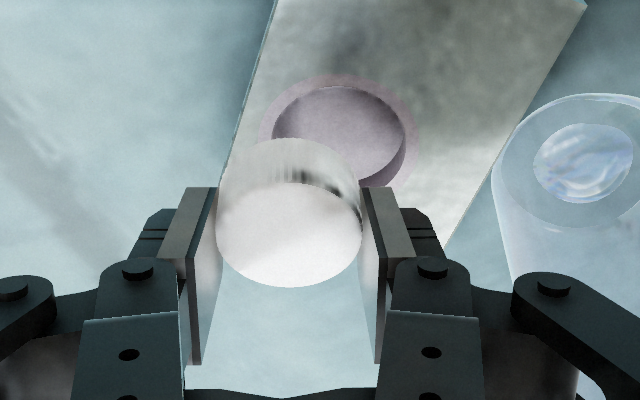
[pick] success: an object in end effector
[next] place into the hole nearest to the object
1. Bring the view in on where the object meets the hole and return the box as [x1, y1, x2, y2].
[130, 0, 480, 350]
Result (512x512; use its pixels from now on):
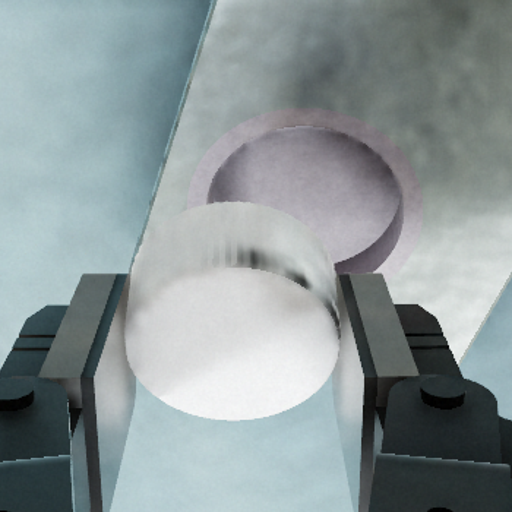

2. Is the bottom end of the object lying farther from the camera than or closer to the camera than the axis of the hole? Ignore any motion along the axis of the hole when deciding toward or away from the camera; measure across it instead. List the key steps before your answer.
Leading end at (234, 279), hole at (304, 215)
Gap along the axis ≈ 30.1 mm
Pushed straight in, it lands at (246, 182)
Its miss has a component of 28.1 px closer to the camera
Scale that way ≈ 4.73 px/mm
Offset = 28.1 / 4.73 = 5.9 mm
Answer: closer

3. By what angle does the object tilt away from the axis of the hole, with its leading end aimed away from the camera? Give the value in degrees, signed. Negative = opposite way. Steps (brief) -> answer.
Leading end at (234, 279)
10 mm back along its center line: (233, 322)
If it were straight, that would be at (228, 318)
The difference has a component of 4.2 px farther from the camera
At about 5.29 px/mm, that's 4.2 / 5.29 = 0.8 mm
Its back end leans asin(0.8 / 10) = 5° that way, so its leading end points closer to the camera
Answer: -5

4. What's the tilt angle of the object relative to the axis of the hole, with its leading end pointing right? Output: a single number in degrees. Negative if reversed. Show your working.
Leading end at (234, 279)
10 mm back along its center line: (233, 322)
If it were straight, that would be at (228, 318)
The difference has a component of 4.7 px right
At about 6.71 px/mm, that's 4.7 / 6.71 = 0.7 mm
Its back end leans asin(0.7 / 10) = 4° that way, so its leading end points left
Answer: -4

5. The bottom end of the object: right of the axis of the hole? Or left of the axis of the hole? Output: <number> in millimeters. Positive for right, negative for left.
-11.0

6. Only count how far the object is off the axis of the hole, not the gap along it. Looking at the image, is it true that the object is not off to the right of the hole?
Yes
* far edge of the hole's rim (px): (296, 294)
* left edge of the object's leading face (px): (131, 275)
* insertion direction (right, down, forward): [0.04, -0.59, 0.81]
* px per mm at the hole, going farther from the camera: 4.6
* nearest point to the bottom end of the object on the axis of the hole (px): (300, 315)
